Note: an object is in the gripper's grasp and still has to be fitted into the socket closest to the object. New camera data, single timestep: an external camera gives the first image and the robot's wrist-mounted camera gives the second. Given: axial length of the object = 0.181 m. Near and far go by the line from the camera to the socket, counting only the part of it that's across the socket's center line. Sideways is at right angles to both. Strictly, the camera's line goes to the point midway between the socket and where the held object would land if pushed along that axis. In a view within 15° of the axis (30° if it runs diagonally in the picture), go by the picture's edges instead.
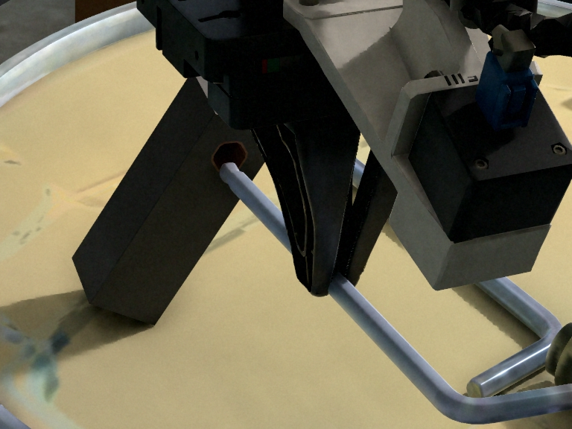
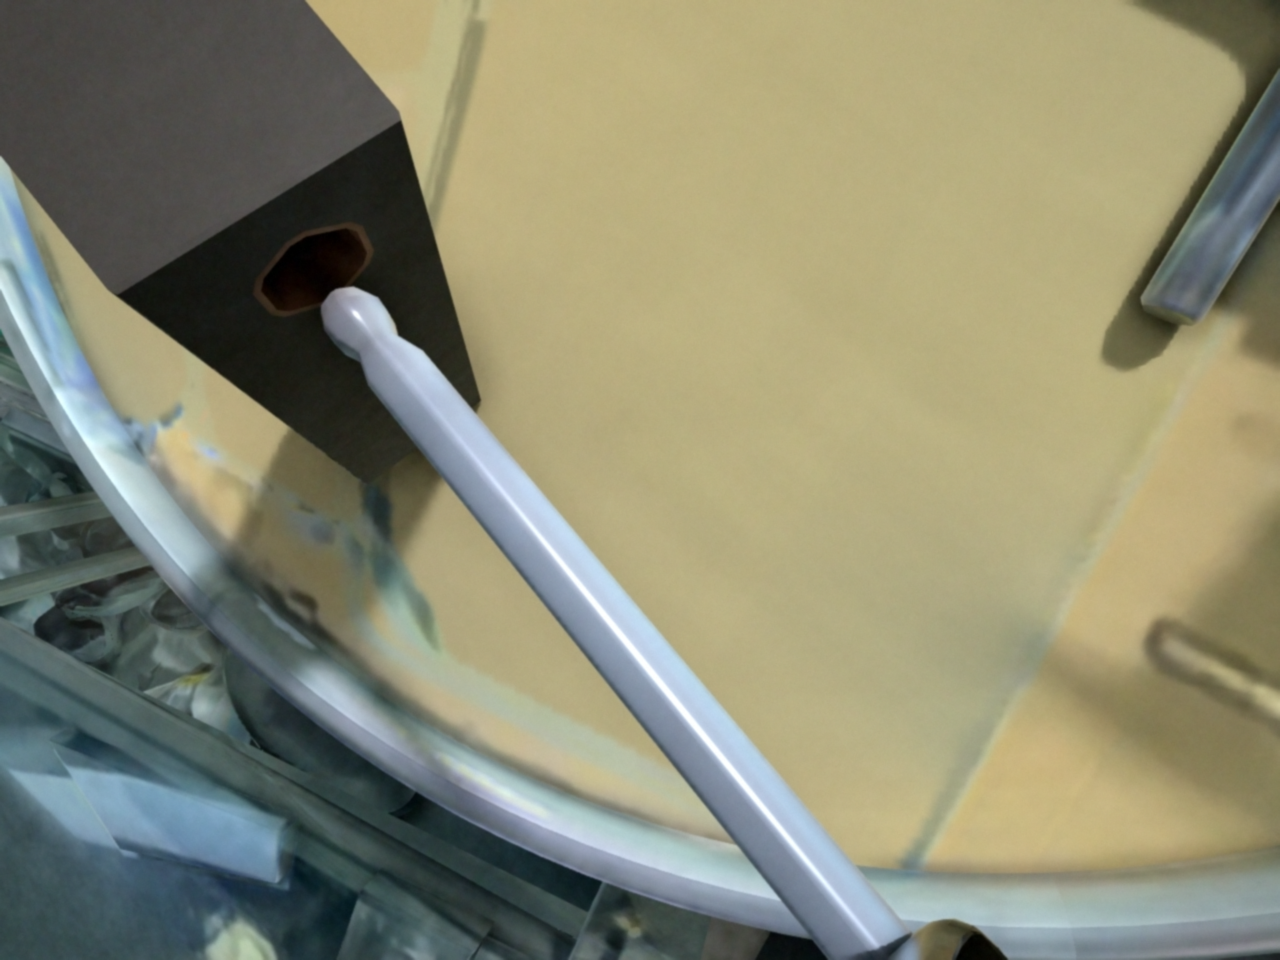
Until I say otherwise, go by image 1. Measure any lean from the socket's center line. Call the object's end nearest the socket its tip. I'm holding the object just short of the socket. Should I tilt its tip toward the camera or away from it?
Toward the camera.

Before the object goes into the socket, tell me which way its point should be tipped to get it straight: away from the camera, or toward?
Toward

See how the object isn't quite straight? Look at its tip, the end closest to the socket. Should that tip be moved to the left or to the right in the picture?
Right

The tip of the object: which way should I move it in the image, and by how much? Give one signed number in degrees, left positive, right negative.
-9°

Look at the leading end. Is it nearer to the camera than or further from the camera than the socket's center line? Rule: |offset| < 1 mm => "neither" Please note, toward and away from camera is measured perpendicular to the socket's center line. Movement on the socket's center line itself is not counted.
Further

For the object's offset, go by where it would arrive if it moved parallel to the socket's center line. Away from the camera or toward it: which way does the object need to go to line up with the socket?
toward

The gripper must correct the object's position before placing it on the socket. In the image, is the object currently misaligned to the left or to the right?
To the left
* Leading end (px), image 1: [226, 169]
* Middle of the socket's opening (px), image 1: [229, 156]
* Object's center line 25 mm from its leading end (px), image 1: [253, 197]
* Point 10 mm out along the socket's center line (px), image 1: [237, 172]
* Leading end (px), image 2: [342, 304]
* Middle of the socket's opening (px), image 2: [316, 271]
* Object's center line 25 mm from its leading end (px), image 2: [482, 473]
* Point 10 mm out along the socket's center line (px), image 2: [377, 345]
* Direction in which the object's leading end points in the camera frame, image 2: [-0.65, -0.72, 0.24]
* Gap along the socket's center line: 0.25 cm
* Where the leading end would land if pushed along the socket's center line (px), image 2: [328, 286]
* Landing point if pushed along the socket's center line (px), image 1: [224, 165]
